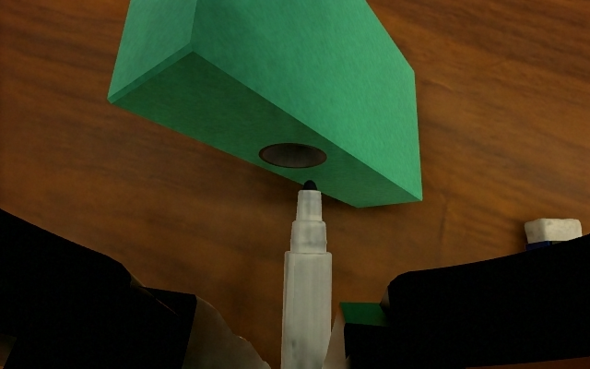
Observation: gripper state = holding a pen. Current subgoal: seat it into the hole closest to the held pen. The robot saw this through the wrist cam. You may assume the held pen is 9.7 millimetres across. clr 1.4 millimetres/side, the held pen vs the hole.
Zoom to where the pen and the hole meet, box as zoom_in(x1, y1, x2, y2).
zoom_in(160, 59, 470, 369)
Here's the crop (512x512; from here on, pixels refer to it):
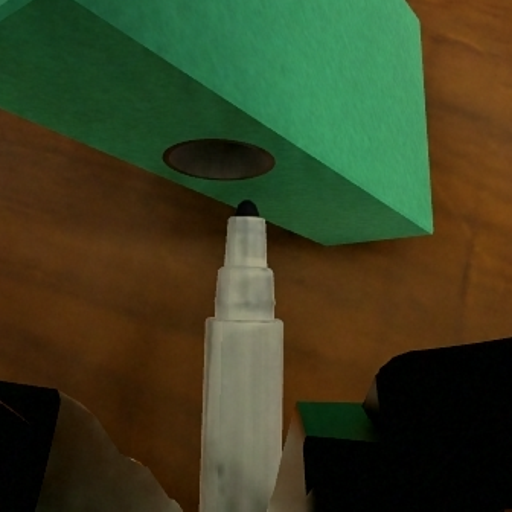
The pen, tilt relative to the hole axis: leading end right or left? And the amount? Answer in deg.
1 degree left
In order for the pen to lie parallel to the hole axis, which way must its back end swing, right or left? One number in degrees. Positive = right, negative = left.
-1
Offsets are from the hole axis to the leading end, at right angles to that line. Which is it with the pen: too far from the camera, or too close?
Too far from the camera, 3.3 mm.
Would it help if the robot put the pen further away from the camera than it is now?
No
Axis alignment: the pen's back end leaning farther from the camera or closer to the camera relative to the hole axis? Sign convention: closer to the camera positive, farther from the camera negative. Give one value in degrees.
-8
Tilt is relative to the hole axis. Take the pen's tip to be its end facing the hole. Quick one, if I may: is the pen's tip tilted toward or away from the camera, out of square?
Toward
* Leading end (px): [247, 200]
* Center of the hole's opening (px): [218, 161]
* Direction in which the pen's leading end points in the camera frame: [0.03, -0.99, 0.15]
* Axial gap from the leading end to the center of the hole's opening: 3.9 mm
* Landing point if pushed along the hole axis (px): [248, 172]
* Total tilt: 8 degrees
